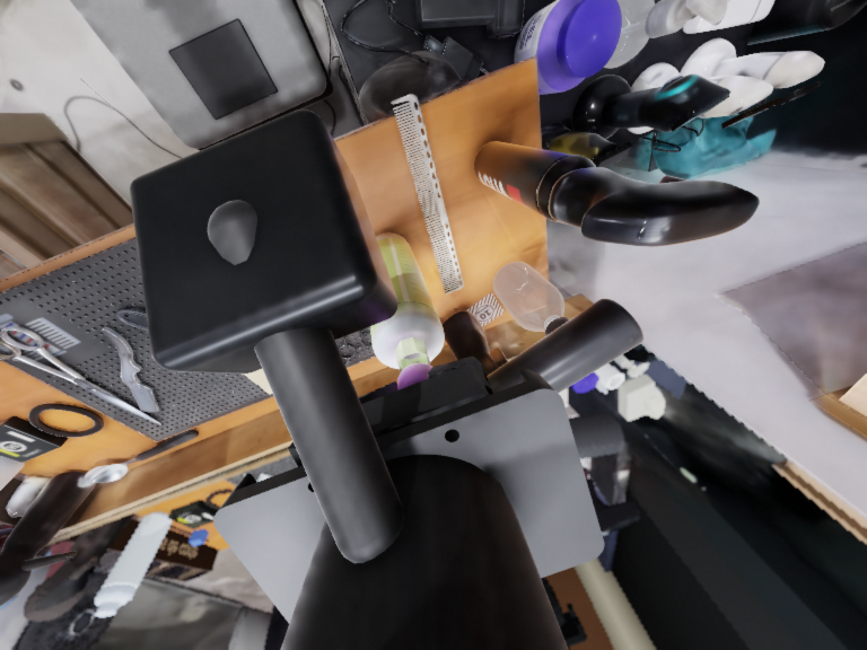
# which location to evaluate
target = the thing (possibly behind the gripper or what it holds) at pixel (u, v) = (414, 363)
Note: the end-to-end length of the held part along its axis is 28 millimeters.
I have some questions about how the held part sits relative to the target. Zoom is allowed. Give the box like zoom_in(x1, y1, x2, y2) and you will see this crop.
zoom_in(350, 310, 470, 430)
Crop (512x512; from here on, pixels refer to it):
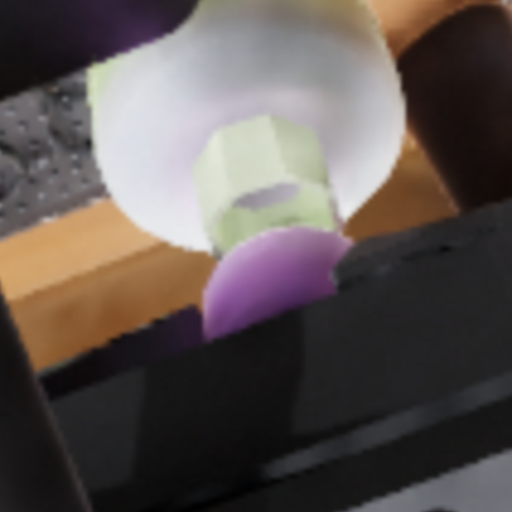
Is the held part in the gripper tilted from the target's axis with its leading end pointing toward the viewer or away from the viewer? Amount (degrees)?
7 deg away
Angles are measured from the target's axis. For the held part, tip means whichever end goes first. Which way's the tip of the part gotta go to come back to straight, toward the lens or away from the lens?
Toward
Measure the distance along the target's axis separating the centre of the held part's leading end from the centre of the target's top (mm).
5.8
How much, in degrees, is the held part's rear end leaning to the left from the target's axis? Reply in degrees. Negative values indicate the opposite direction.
+1
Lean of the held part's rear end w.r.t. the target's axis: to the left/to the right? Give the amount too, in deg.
1 deg left
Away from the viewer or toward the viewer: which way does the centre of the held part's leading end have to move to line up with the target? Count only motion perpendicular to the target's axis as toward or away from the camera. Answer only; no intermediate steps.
Toward
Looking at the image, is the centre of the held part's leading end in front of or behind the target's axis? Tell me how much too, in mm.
8.8 mm behind
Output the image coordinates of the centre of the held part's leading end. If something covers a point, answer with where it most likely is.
(291, 294)
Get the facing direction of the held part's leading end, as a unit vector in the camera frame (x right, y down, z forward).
[-0.17, -0.48, 0.86]
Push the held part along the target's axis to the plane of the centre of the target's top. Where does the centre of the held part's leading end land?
(285, 267)
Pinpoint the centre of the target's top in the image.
(275, 229)
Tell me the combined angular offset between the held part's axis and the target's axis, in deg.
7
